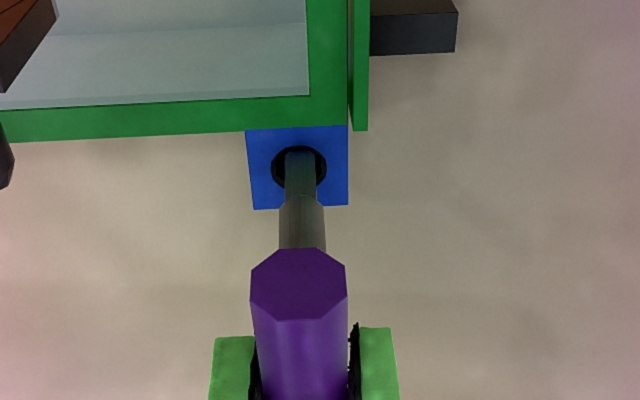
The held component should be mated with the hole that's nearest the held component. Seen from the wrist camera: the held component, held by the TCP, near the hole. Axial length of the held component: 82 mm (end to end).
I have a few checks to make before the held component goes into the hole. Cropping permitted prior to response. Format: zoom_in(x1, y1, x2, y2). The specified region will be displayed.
zoom_in(200, 70, 350, 220)
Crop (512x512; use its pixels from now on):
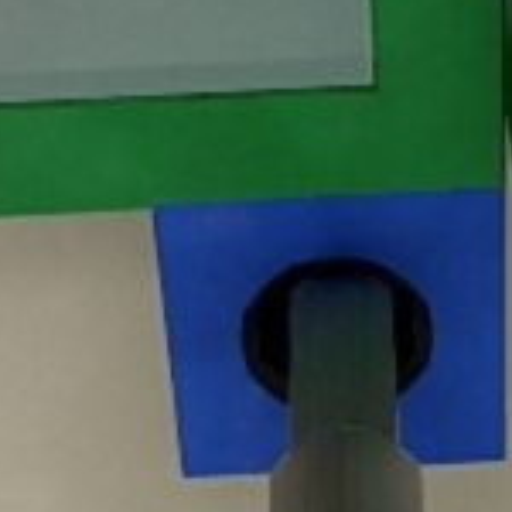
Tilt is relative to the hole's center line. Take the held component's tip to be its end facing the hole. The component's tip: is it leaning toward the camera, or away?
toward
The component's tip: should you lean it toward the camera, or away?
away
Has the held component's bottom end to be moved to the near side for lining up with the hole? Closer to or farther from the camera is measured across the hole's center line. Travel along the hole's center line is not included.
No
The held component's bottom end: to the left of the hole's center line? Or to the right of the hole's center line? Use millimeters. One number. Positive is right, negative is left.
0.5
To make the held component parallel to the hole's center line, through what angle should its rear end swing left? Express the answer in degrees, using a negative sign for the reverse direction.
-1
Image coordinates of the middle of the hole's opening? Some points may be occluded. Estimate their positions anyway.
[337, 338]
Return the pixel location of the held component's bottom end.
[341, 305]
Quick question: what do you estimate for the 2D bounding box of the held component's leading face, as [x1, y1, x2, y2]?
[295, 269, 386, 341]
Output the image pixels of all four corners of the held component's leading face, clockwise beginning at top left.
[295, 273], [383, 269], [386, 337], [300, 341]
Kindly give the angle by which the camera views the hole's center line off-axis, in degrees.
35 deg
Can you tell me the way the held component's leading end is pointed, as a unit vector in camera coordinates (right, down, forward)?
[-0.04, -0.66, 0.75]
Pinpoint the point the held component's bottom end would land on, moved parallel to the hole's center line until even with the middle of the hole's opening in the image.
[340, 293]
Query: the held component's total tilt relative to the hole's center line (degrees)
4 deg
